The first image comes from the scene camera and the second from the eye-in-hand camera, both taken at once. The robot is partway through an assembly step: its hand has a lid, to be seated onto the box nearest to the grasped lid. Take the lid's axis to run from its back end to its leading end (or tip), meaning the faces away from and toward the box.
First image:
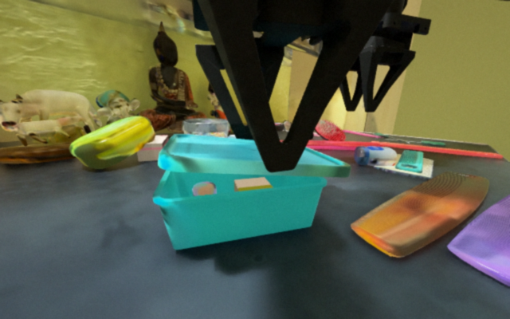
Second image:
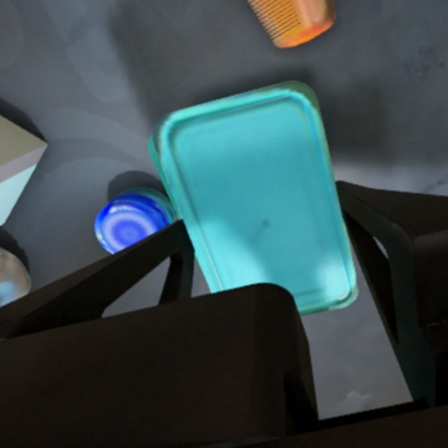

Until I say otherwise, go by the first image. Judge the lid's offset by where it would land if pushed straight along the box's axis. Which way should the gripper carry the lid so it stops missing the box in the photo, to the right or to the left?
It should carry it to the left.
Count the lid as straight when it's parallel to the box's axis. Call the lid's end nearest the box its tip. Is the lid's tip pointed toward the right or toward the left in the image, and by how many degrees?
Toward the left, 7°
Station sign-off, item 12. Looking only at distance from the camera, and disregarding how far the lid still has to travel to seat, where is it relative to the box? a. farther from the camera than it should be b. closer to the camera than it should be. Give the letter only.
b
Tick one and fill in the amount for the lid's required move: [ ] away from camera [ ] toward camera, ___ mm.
Away from camera, 9 mm
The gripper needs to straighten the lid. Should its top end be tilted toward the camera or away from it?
toward
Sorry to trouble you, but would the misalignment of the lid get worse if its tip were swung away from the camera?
No
